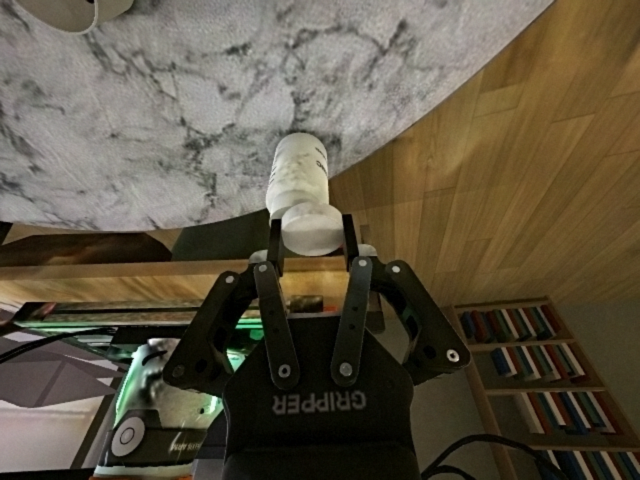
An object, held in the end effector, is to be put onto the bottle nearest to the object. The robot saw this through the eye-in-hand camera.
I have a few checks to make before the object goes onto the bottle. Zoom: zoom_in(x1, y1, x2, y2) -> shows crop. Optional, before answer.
zoom_in(240, 120, 400, 280)
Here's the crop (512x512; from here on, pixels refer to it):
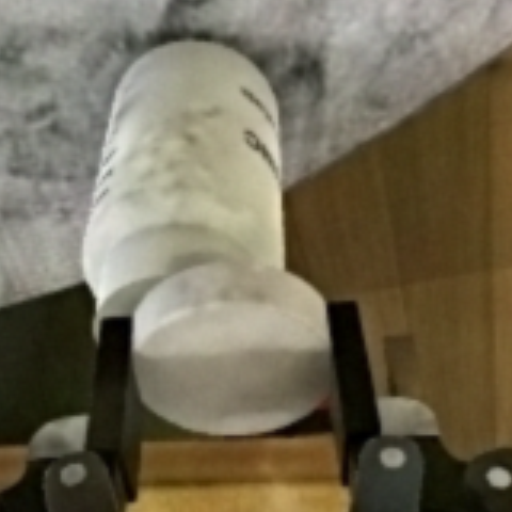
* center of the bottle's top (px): [179, 337]
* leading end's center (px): [233, 335]
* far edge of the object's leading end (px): [227, 396]
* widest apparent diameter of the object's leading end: 201 px
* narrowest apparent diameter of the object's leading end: 136 px
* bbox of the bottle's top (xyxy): [94, 275, 262, 388]
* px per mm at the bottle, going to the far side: 2.8
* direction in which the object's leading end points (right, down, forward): [-0.03, -0.78, 0.62]
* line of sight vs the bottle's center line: 48 degrees
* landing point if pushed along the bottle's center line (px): [233, 326]
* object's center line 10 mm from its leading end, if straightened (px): [232, 368]

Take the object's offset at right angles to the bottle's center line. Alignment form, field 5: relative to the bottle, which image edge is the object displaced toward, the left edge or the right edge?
Right edge

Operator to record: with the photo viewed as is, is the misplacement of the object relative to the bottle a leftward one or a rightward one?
Rightward

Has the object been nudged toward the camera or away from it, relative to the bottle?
Toward it

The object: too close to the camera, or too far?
Too close

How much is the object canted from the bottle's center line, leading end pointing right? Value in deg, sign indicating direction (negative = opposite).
-1
